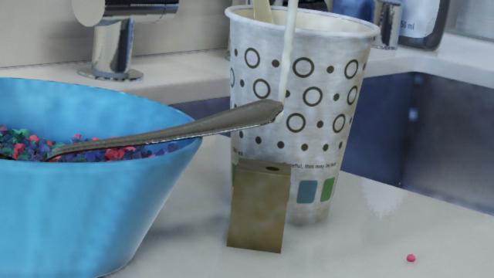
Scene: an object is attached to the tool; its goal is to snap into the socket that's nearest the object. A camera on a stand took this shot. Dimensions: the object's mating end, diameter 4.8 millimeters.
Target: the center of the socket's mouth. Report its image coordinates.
(272, 168)
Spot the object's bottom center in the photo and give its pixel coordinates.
(278, 122)
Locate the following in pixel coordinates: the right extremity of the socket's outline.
(279, 169)
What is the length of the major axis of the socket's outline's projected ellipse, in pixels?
14 px
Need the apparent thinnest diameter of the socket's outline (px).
4 px
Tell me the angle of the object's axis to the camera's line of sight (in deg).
78 deg
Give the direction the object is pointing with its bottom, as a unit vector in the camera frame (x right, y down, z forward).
[-0.11, 0.97, 0.23]
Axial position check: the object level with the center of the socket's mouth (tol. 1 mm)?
no
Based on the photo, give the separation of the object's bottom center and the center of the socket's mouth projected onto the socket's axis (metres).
0.0245 m
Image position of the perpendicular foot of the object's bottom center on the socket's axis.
(278, 123)
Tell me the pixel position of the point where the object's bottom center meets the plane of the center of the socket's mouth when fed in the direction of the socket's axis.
(272, 168)
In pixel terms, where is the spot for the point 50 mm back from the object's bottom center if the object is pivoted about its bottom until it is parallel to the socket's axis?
(290, 28)
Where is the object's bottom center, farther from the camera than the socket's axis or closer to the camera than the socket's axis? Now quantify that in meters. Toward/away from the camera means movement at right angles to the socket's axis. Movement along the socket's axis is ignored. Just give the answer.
farther, 0.0015 m
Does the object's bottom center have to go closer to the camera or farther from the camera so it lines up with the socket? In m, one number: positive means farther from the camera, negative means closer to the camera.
-0.0015
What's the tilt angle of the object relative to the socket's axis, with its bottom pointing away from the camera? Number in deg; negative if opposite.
0
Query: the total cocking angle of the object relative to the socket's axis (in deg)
0 deg
